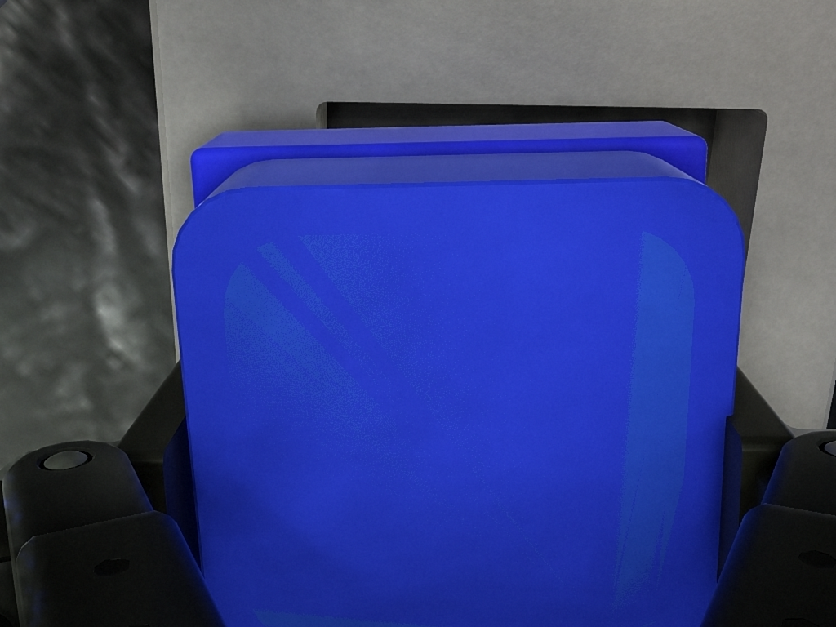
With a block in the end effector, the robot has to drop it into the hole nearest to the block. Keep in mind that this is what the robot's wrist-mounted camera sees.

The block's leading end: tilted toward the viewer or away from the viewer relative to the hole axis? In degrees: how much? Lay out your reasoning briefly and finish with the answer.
If it were straight, the block would be seen about 23° from end-on
It's seen about 19° from end-on
Its back end leans 23 - 19 = 4° toward the viewer, so its leading end points away from the viewer
Final answer: 4 degrees away
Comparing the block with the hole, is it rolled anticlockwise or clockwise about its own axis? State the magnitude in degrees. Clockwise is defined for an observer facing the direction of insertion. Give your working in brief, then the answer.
Across its leading end, its midline runs from (233, 347) to (660, 336)
Matched to the hole, that would run from (232, 338) to (659, 345)
So it's rolled about 2° anticlockwise
Final answer: 2 degrees anticlockwise
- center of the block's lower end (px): (447, 342)
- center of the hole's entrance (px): (529, 316)
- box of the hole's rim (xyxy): [315, 101, 769, 498]
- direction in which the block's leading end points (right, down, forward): [-0.01, -0.29, 0.96]
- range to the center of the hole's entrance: 15.4 cm
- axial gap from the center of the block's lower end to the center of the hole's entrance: 7.3 mm
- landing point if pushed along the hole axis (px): (444, 323)
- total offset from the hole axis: 13.2 mm
